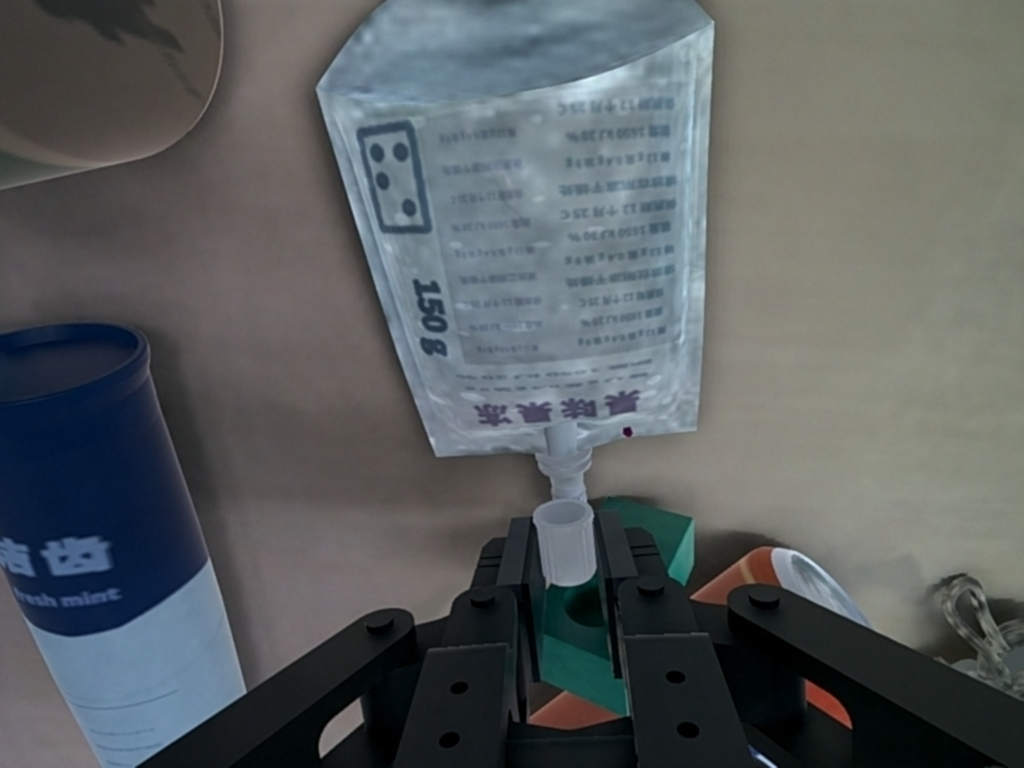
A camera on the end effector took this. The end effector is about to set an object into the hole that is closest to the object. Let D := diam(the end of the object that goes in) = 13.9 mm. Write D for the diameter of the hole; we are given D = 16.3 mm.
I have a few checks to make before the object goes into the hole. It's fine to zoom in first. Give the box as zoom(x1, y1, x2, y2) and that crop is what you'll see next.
zoom(450, 420, 650, 620)
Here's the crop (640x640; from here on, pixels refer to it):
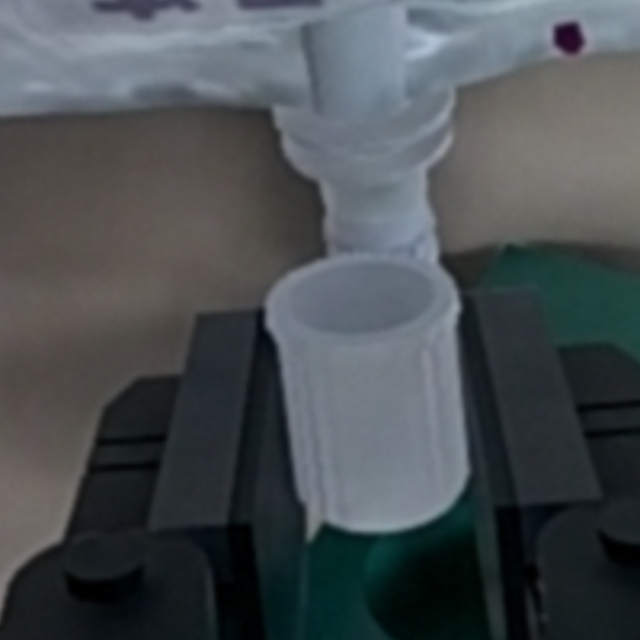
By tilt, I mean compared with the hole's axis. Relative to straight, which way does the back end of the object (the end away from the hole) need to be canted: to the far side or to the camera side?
Camera side
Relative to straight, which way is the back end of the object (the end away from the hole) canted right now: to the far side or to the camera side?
Far side
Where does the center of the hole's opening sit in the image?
(461, 579)
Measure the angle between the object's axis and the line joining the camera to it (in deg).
57 degrees
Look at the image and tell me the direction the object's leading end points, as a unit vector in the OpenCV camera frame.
[0.12, 0.96, 0.25]
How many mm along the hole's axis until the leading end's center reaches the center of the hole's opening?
11 mm
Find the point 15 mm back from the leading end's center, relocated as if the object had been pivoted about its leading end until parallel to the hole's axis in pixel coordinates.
(364, 346)
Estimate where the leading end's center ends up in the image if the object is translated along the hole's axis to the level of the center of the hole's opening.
(395, 585)
